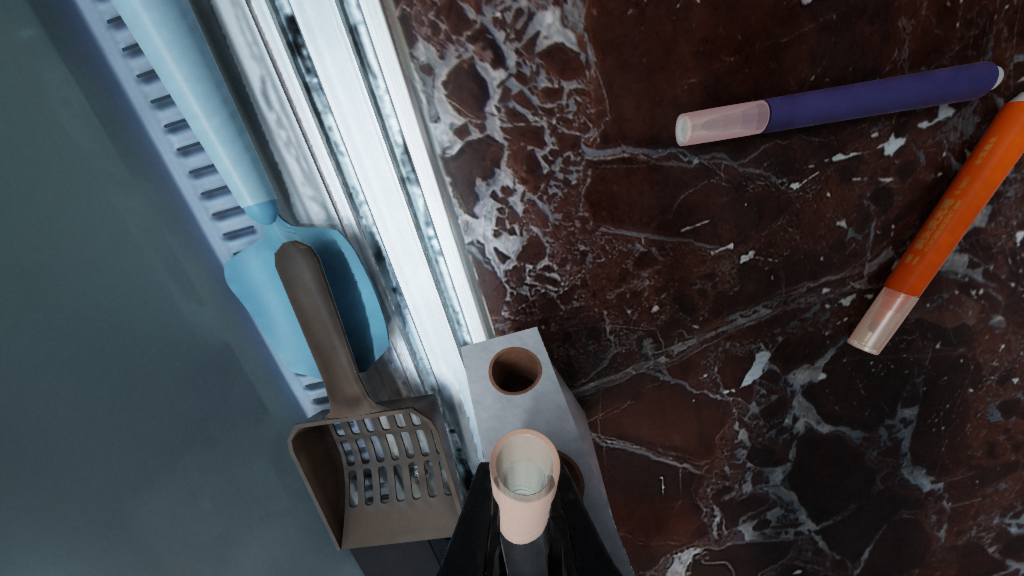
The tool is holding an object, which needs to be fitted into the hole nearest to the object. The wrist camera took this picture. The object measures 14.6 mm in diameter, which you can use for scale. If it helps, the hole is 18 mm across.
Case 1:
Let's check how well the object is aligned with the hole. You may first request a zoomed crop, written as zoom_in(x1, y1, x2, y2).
zoom_in(420, 396, 600, 576)
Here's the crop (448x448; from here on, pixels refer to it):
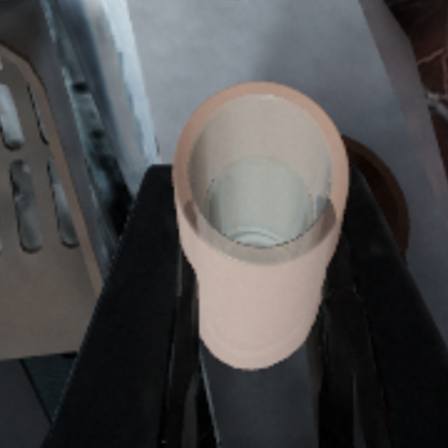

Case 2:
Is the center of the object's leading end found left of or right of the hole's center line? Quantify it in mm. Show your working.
Leading end at (254, 291), hole at (324, 217)
Gap along the axis ≈ 9.7 mm
Pushed straight in, it lands at (258, 306)
Its miss has a component of 69.2 px left
Scale that way ≈ 8.32 px/mm
Offset = 69.2 / 8.32 = 8.3 mm
Answer: Left, 8.3 mm

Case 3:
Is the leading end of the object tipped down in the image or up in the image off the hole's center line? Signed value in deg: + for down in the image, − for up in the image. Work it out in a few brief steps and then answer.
Leading end at (254, 291)
30 mm back along its center line: (259, 192)
If it were straight, that would be at (236, 225)
The difference has a component of 33.1 px up in the image
At about 13.08 px/mm, that's 33.1 / 13.08 = 2.5 mm
Its rear end leans asin(2.5 / 30) = 5° that way, so its leading end points down in the image
Answer: 5

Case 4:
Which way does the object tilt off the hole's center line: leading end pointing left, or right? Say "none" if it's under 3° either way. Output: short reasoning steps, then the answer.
Leading end at (254, 291)
30 mm back along its center line: (259, 192)
If it were straight, that would be at (236, 225)
The difference has a component of 23.0 px right
At about 11.81 px/mm, that's 23.0 / 11.81 = 1.9 mm
Its rear end leans asin(1.9 / 30) = 4° that way, so its leading end points left
Answer: Left

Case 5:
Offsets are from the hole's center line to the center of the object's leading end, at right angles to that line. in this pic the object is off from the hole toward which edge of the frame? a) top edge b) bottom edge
b

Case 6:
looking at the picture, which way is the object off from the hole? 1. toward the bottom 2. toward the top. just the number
1

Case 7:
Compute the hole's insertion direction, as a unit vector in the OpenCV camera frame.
[0.07, 0.66, 0.75]

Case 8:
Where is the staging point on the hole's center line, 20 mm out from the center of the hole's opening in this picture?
(325, 171)

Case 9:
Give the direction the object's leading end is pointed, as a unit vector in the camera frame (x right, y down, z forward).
[0.01, 0.72, 0.69]

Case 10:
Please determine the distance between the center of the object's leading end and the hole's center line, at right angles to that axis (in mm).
12.4 mm
